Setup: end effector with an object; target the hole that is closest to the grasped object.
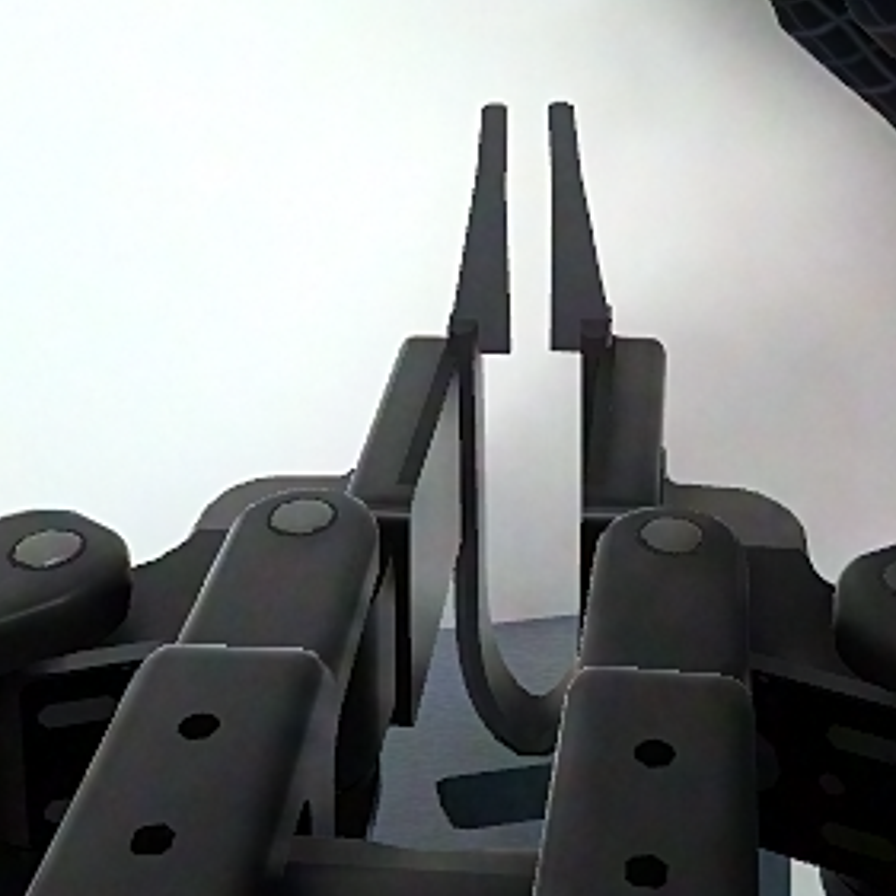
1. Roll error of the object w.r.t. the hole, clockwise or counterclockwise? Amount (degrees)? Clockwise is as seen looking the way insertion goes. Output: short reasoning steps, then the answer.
Across its leading end, its midline runs from (504, 734) to (566, 737)
Matched to the hole, that would run from (505, 742) to (565, 729)
So it's rolled about 20° clockwise
Final answer: Clockwise, 20 degrees
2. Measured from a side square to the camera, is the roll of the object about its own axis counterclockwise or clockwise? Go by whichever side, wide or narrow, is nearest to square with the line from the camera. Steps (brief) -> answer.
Across its leading end, its midline runs from (504, 734) to (566, 737)
Square to the camera, that would run from (504, 737) to (566, 735)
So it's rolled about 6° clockwise
Final answer: Clockwise
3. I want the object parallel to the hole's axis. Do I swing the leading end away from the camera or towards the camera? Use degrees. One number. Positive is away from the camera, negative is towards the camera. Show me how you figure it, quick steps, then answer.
If it were straight, the object would be seen about 67° from end-on
It's seen about 48° from end-on
Its rear end leans 67 - 48 = 19° towards the camera, so its leading end points away from the camera
Final answer: -19
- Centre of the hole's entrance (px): (536, 791)
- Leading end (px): (535, 736)
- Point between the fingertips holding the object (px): (533, 422)
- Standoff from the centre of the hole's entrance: 6.3 mm
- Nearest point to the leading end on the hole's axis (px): (536, 735)
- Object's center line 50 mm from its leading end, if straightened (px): (533, 297)
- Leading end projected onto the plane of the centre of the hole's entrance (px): (535, 792)
